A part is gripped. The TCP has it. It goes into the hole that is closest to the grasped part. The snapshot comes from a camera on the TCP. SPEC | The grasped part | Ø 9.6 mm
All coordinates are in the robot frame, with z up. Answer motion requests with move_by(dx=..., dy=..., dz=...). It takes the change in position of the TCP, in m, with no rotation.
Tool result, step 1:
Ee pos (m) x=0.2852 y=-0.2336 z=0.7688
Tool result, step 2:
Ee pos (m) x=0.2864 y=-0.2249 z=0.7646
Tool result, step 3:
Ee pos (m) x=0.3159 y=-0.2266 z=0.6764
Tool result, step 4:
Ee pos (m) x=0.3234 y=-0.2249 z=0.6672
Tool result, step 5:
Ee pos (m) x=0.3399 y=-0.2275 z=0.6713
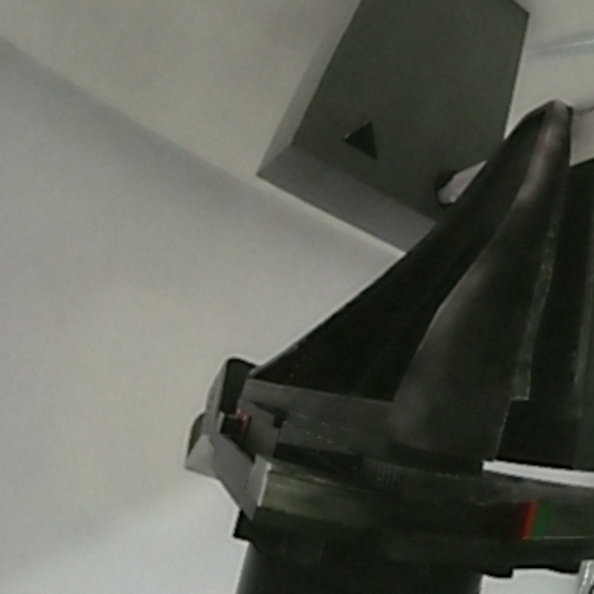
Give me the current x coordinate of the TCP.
0.3399 m

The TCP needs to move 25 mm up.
move_by(dx=0.0000, dy=0.0000, dz=0.0250)
